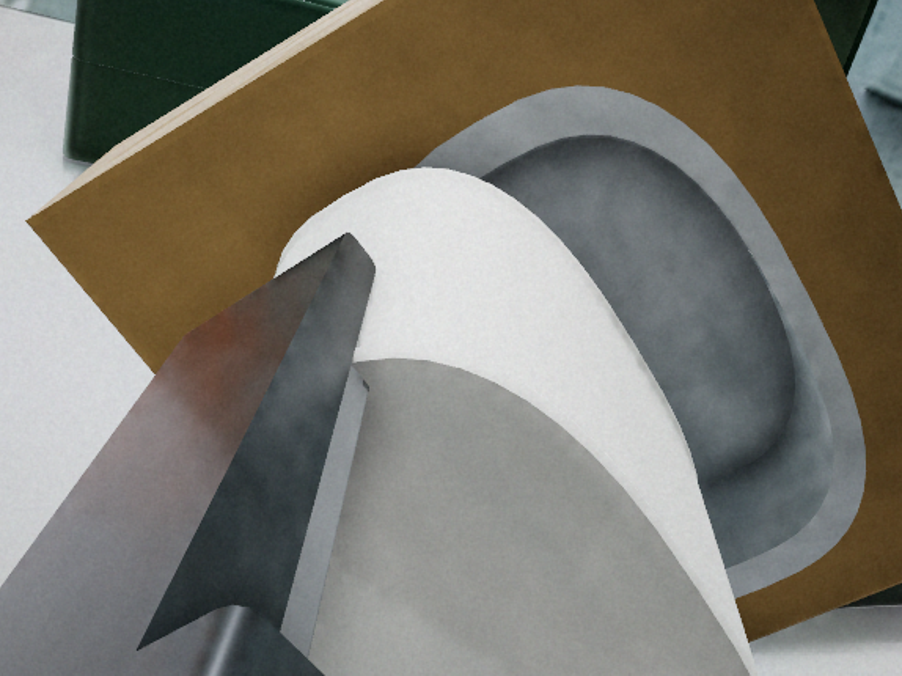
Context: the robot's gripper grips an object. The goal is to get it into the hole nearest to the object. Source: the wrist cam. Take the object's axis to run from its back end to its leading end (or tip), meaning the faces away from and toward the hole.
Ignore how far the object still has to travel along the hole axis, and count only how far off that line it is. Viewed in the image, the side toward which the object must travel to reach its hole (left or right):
Right
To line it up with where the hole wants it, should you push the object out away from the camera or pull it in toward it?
Push out
